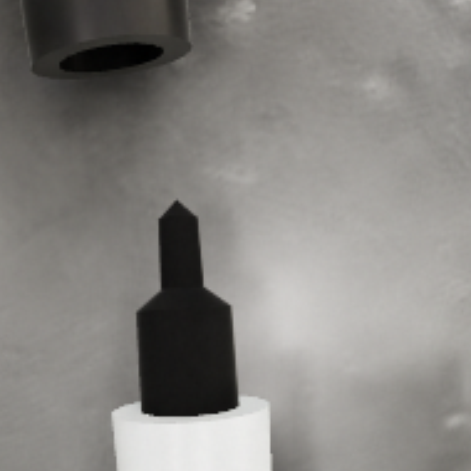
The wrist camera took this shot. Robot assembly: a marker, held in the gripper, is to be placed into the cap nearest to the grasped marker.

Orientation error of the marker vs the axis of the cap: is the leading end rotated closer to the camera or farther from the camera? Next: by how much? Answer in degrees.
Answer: farther, 10°
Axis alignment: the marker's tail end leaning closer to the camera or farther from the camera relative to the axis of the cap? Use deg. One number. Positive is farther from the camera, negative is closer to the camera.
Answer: -10
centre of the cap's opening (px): (111, 58)
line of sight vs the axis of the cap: 76°
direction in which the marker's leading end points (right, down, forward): [-0.06, -0.99, -0.08]
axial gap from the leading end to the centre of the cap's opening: 15.2 mm
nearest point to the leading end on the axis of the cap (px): (131, 205)
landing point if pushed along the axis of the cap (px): (157, 53)
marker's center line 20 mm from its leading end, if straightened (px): (202, 388)
